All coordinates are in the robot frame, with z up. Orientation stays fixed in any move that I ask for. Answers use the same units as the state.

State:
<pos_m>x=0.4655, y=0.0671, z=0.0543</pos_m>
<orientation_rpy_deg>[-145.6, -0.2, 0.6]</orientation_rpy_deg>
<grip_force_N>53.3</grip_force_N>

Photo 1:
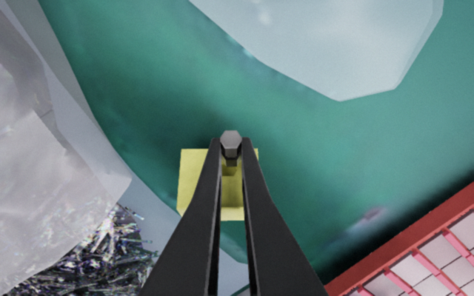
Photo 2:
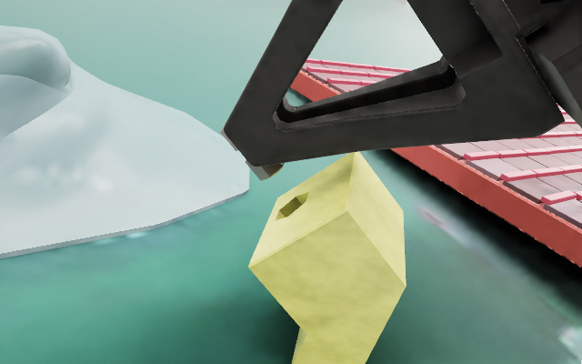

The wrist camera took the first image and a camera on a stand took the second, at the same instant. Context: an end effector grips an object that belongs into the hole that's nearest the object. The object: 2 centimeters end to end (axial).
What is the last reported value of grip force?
53.3 N
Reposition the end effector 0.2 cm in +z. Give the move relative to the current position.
x=0.0000, y=0.0000, z=0.0020
